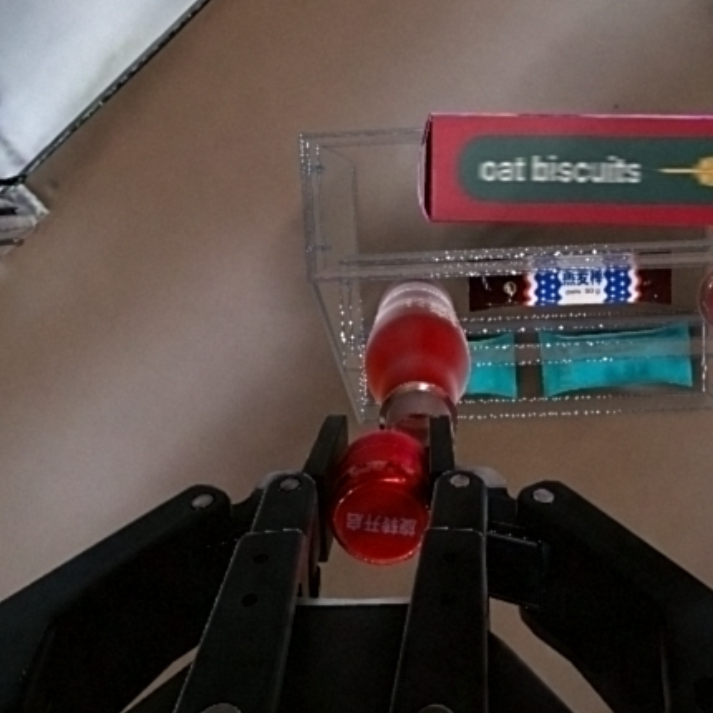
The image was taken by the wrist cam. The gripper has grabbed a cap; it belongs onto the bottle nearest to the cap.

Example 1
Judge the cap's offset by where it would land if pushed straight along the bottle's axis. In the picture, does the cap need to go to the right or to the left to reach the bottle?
It needs to go to the right.
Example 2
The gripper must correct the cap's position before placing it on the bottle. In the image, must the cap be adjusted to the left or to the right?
To the right
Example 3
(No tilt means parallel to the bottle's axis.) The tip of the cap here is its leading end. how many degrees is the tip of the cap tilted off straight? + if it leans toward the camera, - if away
+6°
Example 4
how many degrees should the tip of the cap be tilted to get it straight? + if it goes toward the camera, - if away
-6°
